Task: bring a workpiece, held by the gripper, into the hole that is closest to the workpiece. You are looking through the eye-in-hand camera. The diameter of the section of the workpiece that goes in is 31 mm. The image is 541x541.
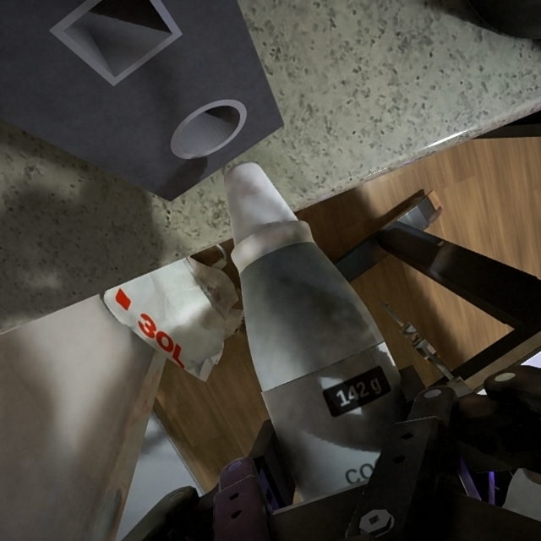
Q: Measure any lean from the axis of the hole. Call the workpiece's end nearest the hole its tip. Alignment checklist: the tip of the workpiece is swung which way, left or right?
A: right
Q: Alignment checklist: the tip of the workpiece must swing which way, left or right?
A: left
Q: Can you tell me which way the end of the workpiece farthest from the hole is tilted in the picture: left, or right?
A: Left
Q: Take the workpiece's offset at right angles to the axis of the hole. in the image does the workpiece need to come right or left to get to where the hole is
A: left
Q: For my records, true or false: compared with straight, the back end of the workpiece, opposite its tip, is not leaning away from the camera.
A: True
